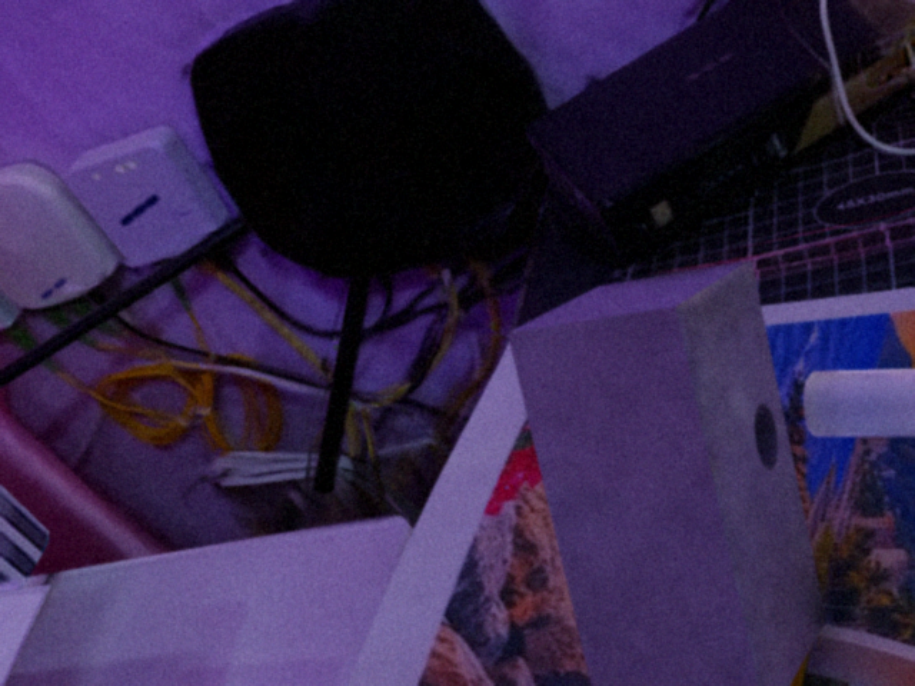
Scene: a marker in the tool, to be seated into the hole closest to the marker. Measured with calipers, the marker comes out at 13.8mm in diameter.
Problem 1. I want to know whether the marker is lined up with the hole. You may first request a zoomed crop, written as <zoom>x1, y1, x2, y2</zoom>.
<zoom>605, 250, 915, 560</zoom>
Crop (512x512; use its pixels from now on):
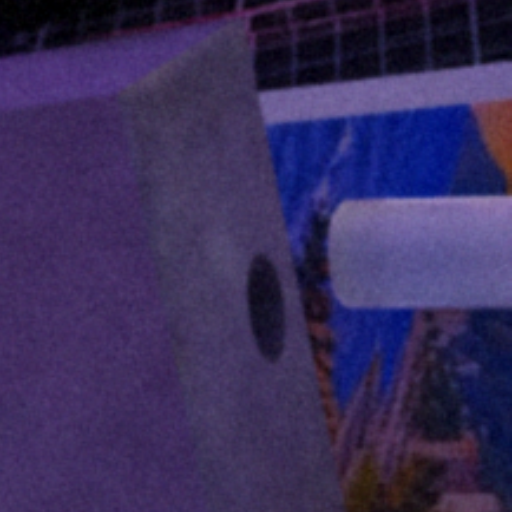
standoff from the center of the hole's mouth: 12.2 mm
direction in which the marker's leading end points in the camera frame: [-0.89, 0.04, 0.46]

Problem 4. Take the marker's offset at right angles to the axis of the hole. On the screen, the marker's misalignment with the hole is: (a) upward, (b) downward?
(a) upward

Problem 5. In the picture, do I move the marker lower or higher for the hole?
Move it lower in the picture.
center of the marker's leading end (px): (336, 254)

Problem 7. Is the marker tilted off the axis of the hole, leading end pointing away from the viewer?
no

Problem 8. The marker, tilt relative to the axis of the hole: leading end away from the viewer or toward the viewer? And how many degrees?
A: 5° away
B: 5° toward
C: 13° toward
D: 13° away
B

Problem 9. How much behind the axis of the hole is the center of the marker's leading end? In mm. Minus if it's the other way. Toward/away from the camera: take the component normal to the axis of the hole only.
-6.6
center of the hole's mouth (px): (266, 307)
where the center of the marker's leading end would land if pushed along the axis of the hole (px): (245, 263)

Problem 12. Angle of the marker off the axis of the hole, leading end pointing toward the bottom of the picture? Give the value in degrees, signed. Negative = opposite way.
-5

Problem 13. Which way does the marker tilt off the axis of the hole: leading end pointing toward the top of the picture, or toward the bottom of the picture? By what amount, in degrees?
up, 5°
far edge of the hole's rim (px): (284, 305)
